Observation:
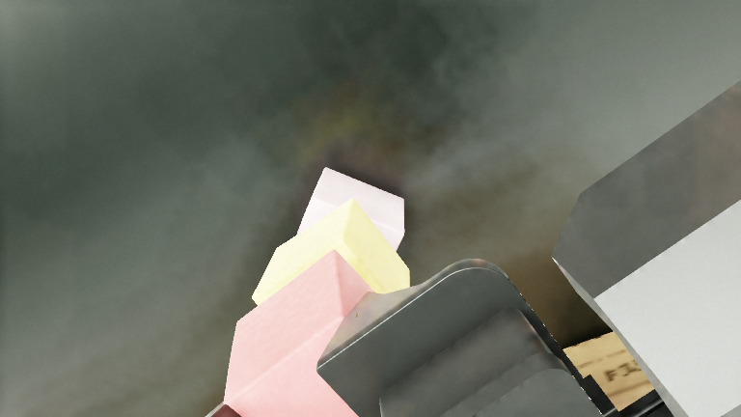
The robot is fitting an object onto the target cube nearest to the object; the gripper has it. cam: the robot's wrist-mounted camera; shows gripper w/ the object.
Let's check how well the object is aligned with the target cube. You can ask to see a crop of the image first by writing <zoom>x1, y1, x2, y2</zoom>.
<zoom>210, 147, 480, 417</zoom>
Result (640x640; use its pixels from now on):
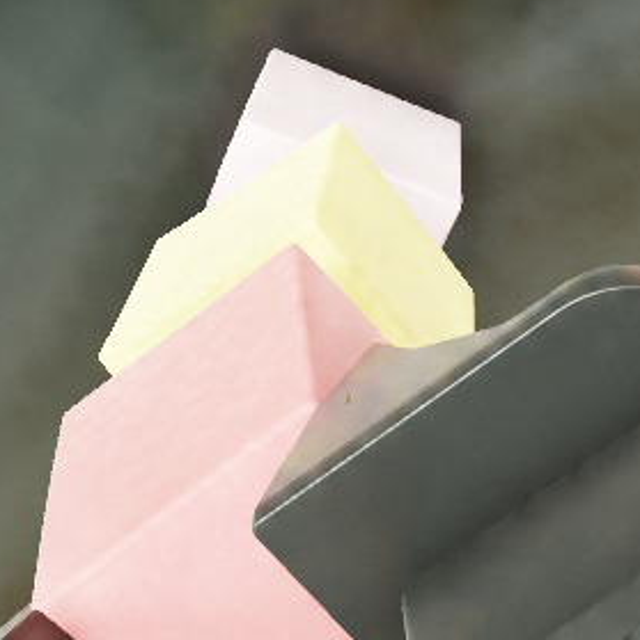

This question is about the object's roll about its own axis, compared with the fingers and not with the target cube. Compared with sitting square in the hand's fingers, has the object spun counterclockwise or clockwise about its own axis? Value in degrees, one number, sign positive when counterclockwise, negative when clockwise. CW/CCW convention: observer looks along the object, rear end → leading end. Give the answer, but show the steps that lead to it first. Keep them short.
Across its leading end, its midline runs from (162, 505) to (389, 338)
Square in the fingers, that would run from (161, 504) to (390, 339)
So it's rolled about 1° counterclockwise
Answer: 1

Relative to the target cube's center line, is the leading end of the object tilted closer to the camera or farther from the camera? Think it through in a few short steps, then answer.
If it were straight, the object would be seen about 35° from end-on
It's seen about 33° from end-on
Its rear end leans 35 - 33 = 2° closer to the camera, so its leading end points farther from the camera
Answer: Farther

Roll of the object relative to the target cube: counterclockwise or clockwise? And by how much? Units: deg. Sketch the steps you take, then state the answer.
Across its leading end, its midline runs from (162, 505) to (389, 338)
Matched to the target cube, that would run from (160, 502) to (392, 341)
So it's rolled about 2° counterclockwise
Answer: Counterclockwise, 2°

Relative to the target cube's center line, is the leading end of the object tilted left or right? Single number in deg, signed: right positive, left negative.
-10

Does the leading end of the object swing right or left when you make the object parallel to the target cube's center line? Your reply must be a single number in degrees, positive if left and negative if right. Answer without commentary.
-10

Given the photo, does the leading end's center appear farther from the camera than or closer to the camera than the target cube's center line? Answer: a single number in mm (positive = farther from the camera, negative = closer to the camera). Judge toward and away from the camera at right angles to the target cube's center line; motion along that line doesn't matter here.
-0.2
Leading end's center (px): (274, 423)
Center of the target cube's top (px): (285, 392)
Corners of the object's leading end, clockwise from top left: (60, 411), (294, 234), (477, 434), (256, 592)
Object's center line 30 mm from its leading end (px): (289, 588)
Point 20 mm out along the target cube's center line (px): (262, 489)
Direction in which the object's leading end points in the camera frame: [-0.12, -0.36, 0.92]
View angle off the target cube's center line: 33°
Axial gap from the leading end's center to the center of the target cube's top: 7.3 mm
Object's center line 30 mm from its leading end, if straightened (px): (234, 592)
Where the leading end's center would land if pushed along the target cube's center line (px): (282, 390)
